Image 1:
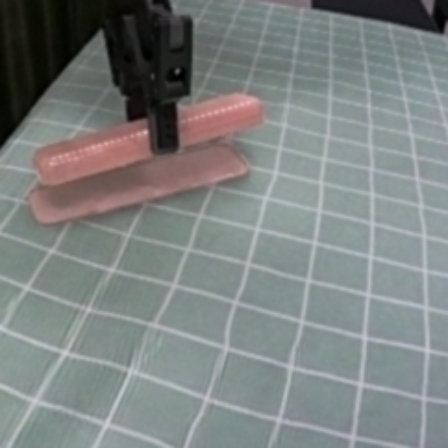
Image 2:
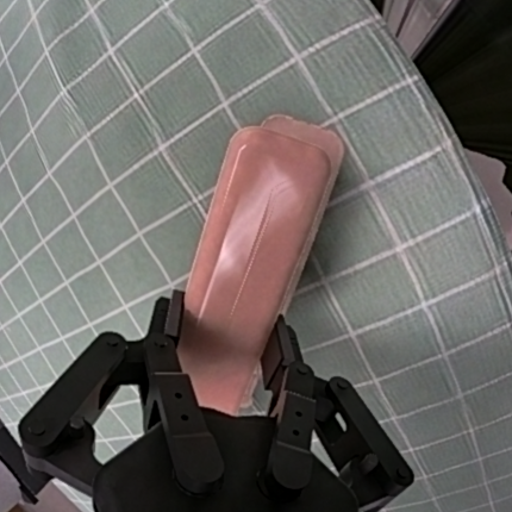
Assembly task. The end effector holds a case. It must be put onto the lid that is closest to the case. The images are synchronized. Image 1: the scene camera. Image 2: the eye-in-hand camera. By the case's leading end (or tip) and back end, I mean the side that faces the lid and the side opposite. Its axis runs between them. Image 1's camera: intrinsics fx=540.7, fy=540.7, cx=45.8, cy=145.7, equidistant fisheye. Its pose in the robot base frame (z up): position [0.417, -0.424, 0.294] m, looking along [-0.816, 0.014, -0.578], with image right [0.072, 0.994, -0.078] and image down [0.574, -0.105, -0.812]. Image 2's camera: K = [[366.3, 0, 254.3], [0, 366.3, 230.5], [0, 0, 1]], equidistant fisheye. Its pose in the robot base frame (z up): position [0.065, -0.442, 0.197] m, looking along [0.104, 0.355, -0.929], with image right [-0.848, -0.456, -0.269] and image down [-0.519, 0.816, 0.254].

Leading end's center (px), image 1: [155, 147]
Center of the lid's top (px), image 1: [143, 178]
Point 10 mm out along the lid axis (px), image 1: [144, 168]
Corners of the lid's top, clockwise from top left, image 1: [23, 187], [227, 138], [255, 167], [38, 225]
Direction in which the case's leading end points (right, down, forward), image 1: [0.23, 0.94, 0.24]
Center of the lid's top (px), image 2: [255, 285]
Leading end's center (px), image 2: [222, 316]
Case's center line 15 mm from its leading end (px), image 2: [223, 332]
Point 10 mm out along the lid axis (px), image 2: [250, 292]
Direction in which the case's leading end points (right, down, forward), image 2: [-0.12, -0.31, 0.94]
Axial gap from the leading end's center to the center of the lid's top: 0.0349 m
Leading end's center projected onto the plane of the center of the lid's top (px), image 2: [242, 290]
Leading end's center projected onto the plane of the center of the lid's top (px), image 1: [153, 180]
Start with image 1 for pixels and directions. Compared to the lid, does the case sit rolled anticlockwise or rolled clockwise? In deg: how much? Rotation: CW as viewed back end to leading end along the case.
1° clockwise
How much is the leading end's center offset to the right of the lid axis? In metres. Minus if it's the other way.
+0.0083
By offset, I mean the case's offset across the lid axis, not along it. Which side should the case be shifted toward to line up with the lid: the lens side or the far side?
the far side
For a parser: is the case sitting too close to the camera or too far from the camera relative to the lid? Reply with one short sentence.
It is too close to the camera.
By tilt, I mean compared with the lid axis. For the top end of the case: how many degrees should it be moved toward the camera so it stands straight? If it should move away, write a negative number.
+19°
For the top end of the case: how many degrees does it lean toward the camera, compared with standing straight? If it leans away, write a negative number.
-19°
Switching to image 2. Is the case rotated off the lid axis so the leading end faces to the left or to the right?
Left
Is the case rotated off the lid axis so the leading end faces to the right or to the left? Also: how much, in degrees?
22° left
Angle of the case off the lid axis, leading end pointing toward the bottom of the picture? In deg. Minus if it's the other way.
-3
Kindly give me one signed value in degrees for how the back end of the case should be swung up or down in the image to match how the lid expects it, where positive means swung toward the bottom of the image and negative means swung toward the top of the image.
-3°
